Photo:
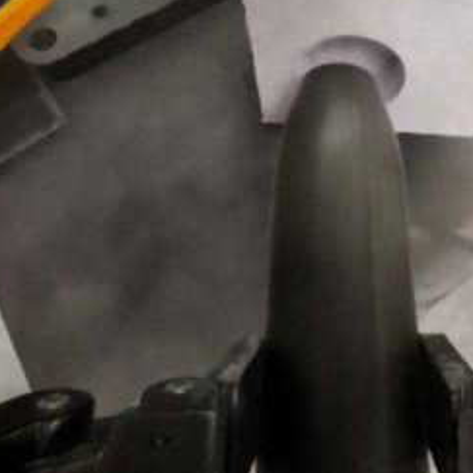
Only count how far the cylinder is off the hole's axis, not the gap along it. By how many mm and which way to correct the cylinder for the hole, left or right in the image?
4 mm right
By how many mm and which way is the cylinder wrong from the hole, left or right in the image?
4 mm left
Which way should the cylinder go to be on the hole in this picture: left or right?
right
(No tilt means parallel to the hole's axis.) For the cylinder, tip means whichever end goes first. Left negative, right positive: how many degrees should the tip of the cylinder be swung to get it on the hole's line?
5°
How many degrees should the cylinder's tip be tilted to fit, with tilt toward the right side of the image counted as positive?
5°
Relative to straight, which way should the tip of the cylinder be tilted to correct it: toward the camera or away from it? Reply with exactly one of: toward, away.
away
